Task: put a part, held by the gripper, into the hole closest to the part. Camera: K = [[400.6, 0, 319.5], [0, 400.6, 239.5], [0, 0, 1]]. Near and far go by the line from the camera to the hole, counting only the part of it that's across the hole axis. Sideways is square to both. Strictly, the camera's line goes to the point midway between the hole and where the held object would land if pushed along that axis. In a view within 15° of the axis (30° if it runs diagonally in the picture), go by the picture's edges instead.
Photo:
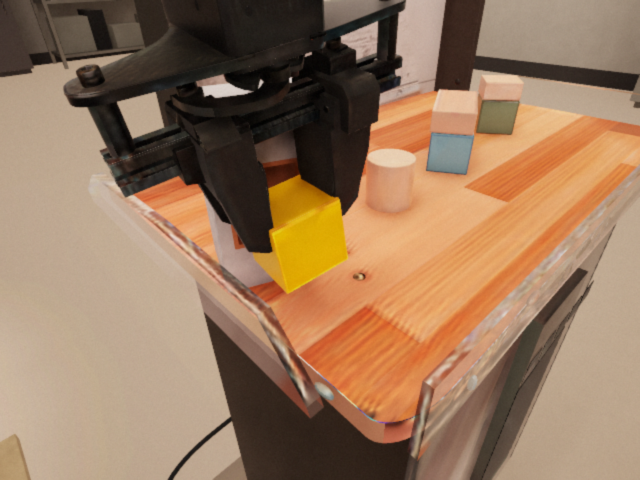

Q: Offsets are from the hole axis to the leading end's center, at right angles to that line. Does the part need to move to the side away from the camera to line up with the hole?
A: No
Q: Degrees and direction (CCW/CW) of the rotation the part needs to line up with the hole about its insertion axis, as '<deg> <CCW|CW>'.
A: 7.9 CW
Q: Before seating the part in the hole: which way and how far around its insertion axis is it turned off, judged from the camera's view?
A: counterclockwise 7.9°
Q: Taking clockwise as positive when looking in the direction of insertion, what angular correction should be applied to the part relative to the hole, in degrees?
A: 7.9°
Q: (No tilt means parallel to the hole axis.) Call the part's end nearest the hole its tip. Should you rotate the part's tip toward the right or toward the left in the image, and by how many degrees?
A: Toward the right, 12.6°
